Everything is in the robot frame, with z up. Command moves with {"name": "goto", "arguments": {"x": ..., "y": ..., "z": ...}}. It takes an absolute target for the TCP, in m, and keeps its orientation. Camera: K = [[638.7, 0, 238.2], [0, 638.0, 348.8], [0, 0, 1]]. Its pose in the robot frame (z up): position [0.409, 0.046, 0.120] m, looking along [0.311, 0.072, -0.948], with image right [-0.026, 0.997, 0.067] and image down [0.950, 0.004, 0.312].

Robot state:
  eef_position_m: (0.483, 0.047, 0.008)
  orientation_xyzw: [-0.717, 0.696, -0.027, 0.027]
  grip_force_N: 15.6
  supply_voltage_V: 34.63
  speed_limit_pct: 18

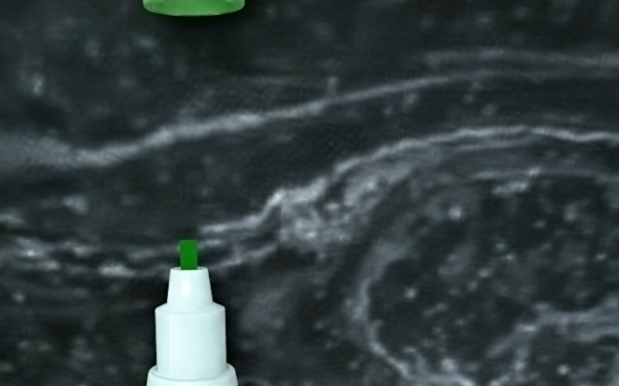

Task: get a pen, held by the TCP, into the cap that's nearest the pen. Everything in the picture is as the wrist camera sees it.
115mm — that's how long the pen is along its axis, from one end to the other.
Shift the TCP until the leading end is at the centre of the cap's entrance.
{"name": "goto", "arguments": {"x": 0.447, "y": 0.048, "z": 0.006}}
